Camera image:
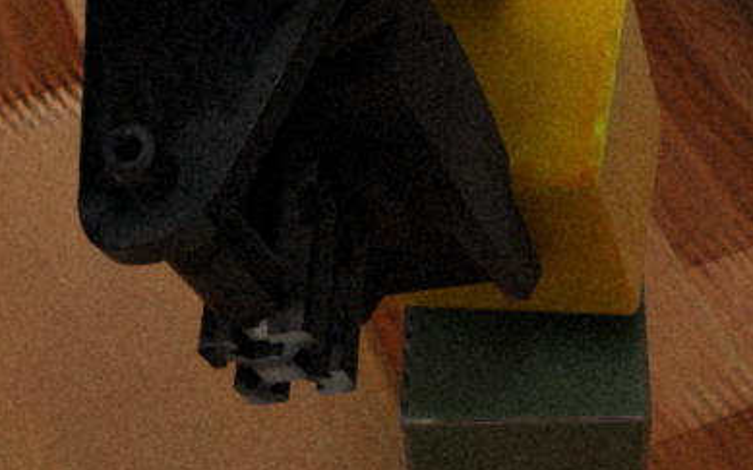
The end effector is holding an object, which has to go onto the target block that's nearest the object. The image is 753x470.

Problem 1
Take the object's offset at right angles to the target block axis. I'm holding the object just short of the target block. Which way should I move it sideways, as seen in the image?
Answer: Left.

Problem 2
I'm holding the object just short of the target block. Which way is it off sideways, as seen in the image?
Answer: Right.

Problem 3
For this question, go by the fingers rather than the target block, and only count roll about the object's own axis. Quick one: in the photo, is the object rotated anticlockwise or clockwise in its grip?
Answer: It's rotated clockwise in its grip.

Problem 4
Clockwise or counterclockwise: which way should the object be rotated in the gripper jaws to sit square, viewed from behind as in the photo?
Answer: Counterclockwise

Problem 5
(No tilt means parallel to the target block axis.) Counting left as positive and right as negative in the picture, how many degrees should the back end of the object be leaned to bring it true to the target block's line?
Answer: -11°

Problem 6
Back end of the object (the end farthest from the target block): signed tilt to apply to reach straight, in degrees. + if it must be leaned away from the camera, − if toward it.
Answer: 7°

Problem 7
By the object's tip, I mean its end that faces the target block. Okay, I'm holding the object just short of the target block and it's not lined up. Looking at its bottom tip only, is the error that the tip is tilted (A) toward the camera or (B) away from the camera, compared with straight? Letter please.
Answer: B

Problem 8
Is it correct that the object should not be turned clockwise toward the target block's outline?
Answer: Yes

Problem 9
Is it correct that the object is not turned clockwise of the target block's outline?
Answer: No

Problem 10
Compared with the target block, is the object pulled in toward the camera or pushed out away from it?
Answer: Pushed out

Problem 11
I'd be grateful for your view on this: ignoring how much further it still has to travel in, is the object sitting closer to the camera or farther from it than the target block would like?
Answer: farther
